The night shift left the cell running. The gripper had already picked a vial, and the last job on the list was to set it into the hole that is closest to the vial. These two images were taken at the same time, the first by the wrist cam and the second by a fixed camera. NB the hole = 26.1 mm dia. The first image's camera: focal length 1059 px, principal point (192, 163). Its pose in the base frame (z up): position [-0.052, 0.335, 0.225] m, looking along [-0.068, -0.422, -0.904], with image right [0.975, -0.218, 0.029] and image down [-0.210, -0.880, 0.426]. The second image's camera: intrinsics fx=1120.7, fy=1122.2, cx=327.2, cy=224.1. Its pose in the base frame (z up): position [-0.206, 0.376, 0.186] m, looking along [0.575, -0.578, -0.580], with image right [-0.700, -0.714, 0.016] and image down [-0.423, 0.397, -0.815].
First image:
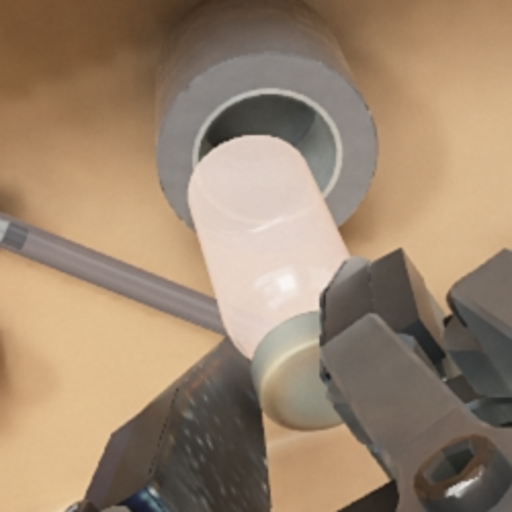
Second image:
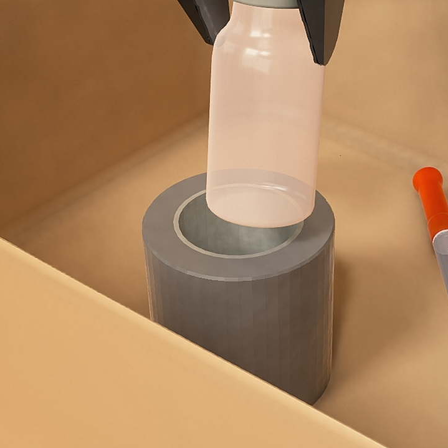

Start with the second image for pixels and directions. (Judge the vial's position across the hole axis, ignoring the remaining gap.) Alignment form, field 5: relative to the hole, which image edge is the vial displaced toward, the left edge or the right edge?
Right edge
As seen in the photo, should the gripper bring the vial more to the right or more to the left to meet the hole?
It should bring it more to the left.
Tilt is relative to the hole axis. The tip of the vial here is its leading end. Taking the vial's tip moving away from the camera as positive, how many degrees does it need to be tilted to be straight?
12°
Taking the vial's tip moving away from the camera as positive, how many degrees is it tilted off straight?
-12°
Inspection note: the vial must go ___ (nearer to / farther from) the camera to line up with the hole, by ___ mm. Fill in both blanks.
Farther from, 2.2 mm
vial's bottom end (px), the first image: (247, 183)
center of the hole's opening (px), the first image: (267, 158)
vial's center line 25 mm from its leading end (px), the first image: (280, 270)
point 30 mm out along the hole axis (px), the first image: (284, 236)
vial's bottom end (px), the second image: (259, 209)
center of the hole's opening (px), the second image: (238, 219)
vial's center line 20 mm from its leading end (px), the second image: (265, 119)
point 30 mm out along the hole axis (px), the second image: (234, 97)
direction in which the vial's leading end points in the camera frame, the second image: [-0.08, 0.92, 0.39]
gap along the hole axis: 4.0 mm
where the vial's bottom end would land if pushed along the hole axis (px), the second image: (260, 224)
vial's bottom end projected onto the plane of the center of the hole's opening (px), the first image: (245, 173)
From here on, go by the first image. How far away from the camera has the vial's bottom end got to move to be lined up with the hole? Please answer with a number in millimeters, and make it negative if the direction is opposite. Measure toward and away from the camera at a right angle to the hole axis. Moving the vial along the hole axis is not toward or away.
-2.2
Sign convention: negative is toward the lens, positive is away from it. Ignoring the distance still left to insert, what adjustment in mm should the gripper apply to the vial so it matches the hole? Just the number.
-2.2
